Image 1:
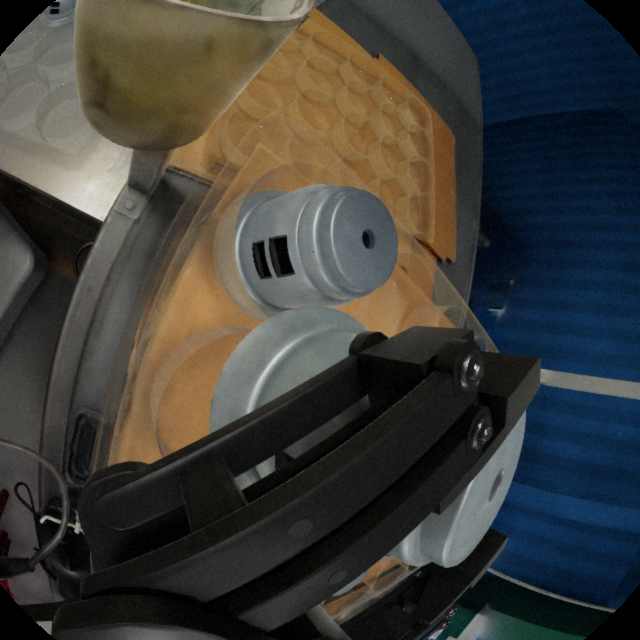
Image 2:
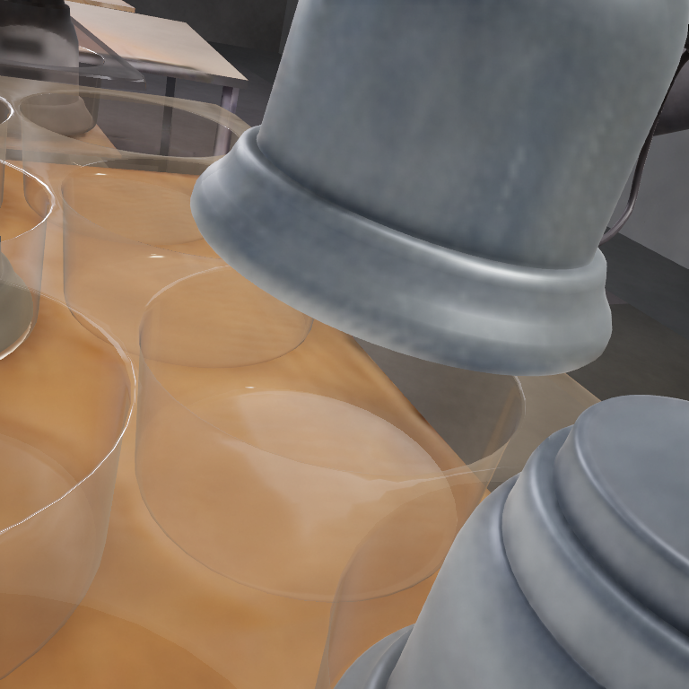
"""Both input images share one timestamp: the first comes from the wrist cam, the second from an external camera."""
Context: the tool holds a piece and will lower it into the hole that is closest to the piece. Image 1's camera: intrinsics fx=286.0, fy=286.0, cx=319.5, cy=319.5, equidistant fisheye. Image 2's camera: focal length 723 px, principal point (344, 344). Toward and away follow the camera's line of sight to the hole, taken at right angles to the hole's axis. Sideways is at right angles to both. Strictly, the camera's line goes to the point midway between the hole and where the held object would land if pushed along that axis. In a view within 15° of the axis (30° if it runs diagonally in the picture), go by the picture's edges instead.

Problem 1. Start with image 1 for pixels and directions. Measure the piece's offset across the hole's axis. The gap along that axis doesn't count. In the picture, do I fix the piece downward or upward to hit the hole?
Fix it downward in the picture.
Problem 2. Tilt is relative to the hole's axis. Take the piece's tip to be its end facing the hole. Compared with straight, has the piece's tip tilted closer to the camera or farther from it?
Farther from the camera.
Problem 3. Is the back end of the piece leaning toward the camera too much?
Yes
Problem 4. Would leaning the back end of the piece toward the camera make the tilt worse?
Yes
